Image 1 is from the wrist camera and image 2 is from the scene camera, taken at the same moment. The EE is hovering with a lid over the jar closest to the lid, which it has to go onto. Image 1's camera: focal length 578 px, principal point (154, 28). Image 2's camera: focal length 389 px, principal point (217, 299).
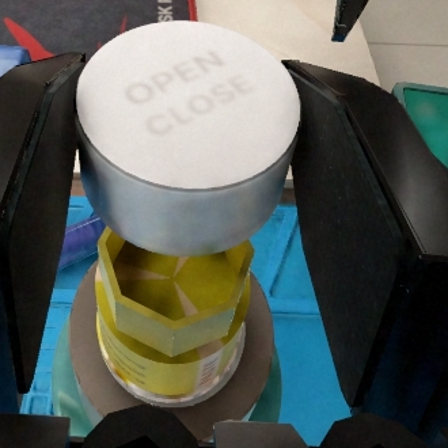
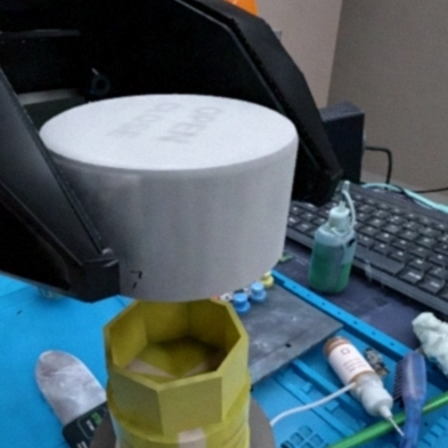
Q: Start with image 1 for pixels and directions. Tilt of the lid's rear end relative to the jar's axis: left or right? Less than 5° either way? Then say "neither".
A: neither
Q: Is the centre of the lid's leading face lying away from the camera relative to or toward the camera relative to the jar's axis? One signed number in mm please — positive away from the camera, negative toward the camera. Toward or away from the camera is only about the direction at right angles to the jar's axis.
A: +4
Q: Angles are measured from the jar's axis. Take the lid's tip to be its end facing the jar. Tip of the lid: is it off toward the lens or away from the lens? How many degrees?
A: Toward the lens, 2°
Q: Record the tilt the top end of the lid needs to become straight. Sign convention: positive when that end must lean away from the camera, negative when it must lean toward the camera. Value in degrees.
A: -2°
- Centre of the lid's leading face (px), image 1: (181, 160)
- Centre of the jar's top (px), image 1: (175, 246)
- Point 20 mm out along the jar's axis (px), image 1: (181, 191)
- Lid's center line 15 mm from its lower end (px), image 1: (187, 101)
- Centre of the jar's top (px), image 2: (174, 331)
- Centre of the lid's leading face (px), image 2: (177, 234)
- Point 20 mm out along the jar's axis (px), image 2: (166, 246)
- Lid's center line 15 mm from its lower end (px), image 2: (171, 139)
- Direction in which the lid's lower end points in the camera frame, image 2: [-0.02, 0.78, 0.63]
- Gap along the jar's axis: 24 mm
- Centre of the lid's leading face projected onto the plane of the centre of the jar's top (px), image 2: (185, 341)
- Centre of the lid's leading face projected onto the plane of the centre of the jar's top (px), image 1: (175, 228)
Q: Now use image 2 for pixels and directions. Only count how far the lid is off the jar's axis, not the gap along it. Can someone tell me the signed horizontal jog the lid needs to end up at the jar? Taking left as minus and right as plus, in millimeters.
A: -2 mm
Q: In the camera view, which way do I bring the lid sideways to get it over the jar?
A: To the left
